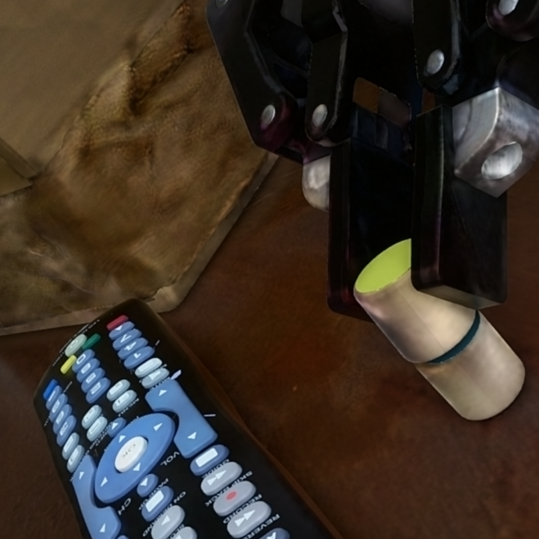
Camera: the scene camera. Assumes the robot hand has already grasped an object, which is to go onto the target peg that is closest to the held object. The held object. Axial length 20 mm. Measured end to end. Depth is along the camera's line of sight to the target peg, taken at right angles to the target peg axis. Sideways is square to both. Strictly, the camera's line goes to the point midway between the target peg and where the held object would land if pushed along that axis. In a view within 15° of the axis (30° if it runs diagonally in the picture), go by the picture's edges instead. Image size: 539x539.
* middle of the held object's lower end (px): [440, 332]
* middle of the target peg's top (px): [444, 336]
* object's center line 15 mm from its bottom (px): [400, 281]
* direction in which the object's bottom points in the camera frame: [0.55, 0.70, 0.44]
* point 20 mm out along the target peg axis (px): [389, 274]
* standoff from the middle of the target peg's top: 1.7 mm
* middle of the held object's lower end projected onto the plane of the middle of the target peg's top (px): [444, 338]
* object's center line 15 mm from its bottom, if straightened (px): [399, 286]

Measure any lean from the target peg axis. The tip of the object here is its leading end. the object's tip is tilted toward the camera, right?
yes

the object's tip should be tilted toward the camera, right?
no

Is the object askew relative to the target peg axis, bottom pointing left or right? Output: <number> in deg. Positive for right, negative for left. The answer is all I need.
-3
